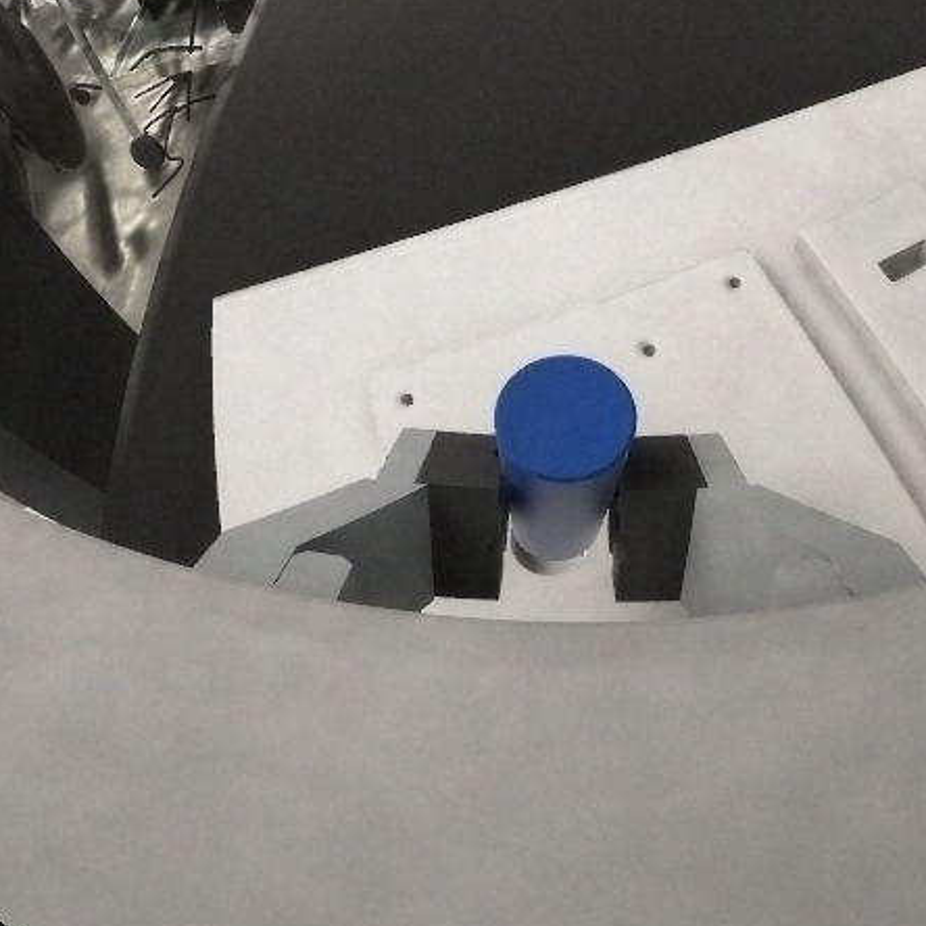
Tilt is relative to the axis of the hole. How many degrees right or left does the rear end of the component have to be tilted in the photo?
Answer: 6° left.
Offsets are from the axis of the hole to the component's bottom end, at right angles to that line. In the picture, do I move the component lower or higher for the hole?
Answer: Move it higher in the picture.
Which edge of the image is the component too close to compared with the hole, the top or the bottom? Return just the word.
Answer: bottom
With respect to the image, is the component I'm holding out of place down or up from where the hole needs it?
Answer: down
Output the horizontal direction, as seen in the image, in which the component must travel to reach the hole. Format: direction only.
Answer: left
